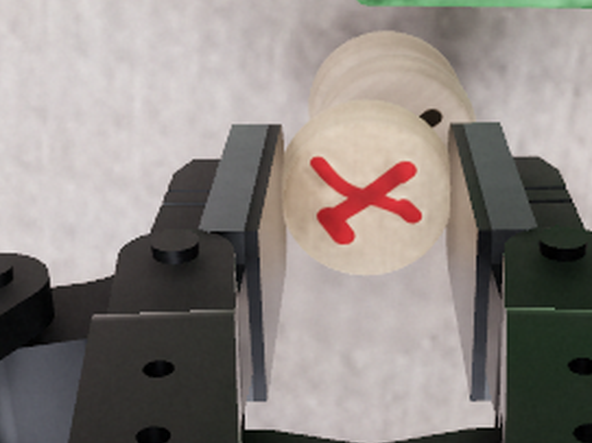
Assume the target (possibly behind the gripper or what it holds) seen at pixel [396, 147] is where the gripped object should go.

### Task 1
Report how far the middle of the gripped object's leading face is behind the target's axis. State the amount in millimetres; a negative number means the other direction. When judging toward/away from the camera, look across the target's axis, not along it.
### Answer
1.5
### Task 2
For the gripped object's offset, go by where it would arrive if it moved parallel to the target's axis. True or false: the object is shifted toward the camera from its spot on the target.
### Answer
False
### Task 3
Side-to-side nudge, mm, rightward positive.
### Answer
4.6 mm
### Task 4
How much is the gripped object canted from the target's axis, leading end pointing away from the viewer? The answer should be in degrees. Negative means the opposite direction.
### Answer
1
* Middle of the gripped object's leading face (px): [366, 173]
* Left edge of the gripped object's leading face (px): [284, 177]
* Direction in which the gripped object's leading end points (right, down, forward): [0.02, -0.33, 0.94]
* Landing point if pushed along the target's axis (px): [365, 158]
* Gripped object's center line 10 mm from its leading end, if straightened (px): [366, 202]
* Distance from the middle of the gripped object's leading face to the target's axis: 4.9 mm
